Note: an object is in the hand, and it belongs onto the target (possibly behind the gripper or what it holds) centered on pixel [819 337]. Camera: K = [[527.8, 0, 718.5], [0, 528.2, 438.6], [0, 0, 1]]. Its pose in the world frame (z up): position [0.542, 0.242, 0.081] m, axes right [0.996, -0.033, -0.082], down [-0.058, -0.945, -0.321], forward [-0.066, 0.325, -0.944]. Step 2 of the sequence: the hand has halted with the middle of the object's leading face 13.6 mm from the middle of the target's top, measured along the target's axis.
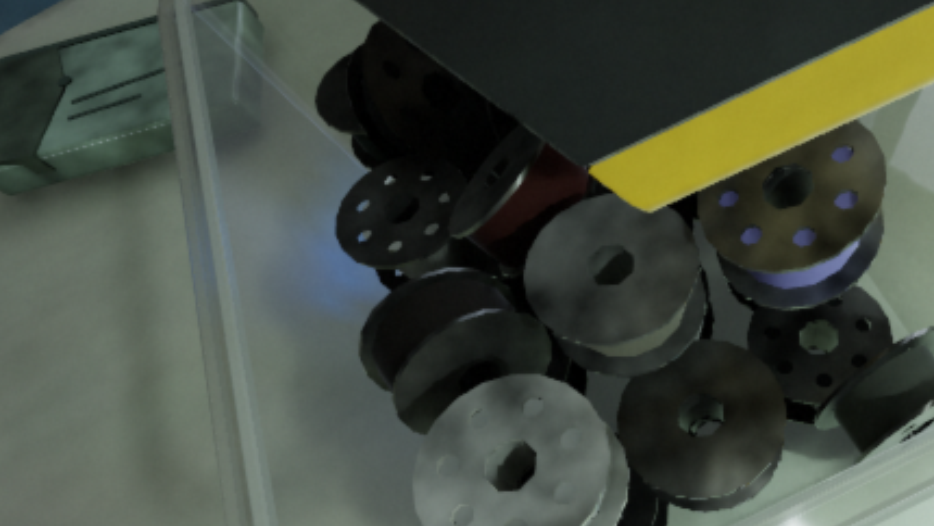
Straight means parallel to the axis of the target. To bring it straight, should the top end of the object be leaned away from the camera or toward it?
Lean it 6 degrees away from the camera.
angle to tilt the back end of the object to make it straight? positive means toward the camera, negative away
-6°
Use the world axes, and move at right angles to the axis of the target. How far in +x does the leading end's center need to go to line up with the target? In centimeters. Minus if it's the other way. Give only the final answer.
0.3
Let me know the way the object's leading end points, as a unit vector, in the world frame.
[0.18, 0.07, -0.98]
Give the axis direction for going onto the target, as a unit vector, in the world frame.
[0.00, 0.00, -1.00]
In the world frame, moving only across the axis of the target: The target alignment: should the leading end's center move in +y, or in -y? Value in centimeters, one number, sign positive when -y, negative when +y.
0.7
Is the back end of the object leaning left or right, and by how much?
Left, 9°
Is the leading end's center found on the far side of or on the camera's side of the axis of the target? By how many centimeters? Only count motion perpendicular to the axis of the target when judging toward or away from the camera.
far side, 0.6 cm
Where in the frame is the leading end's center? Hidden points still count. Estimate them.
(797, 234)
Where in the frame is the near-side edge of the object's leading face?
(787, 310)
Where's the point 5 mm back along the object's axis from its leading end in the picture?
(792, 208)
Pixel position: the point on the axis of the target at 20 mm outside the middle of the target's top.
(836, 245)
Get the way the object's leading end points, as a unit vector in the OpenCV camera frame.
[0.26, 0.24, 0.94]
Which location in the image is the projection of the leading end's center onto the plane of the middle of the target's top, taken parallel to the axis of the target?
(791, 296)
